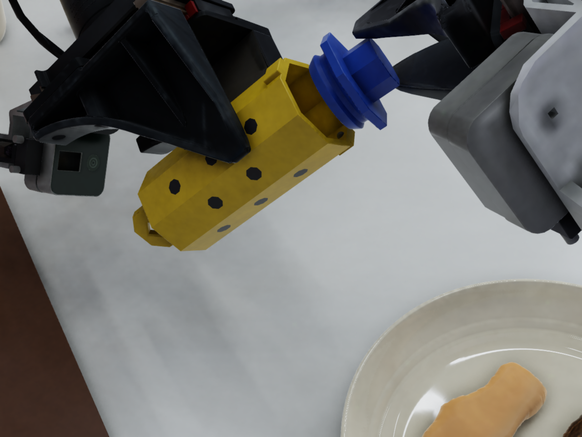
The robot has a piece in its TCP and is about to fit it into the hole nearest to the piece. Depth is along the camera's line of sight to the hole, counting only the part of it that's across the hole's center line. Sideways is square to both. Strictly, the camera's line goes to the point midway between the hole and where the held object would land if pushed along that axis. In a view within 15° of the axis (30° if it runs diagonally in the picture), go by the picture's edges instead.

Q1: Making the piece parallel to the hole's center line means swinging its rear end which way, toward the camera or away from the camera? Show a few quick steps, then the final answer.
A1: If it were straight, the piece would be seen about 68° from end-on
It's seen about 79° from end-on
Its rear end leans 79 - 68 = 11° away from the camera, so its leading end points toward the camera
Answer: Toward

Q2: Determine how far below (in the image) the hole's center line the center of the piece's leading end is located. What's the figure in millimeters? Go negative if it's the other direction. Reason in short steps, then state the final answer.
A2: Leading end at (330, 97), hole at (318, 101)
Gap along the axis ≈ 6.1 mm
Pushed straight in, it lands at (321, 104)
Its miss has a component of 4.1 px down in the image
Scale that way ≈ 2.21 px/mm
Offset = 4.1 / 2.21 = 1.9 mm
Answer: 1.9

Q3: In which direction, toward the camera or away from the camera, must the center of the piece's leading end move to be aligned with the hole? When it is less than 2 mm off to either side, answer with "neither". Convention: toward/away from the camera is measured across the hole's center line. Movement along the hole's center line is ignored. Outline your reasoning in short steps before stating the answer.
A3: Leading end at (330, 97), hole at (318, 101)
Gap along the axis ≈ 6.1 mm
Pushed straight in, it lands at (321, 104)
Its miss has a component of 0.6 px away from the camera
Scale that way ≈ 0.86 px/mm
Offset = 0.6 / 0.86 = 0.7 mm
Answer: neither

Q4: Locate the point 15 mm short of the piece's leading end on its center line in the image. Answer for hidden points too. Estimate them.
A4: (358, 78)

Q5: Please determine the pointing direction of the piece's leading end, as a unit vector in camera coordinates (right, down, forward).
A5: [-0.80, 0.51, 0.31]

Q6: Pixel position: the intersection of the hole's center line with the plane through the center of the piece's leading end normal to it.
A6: (328, 94)
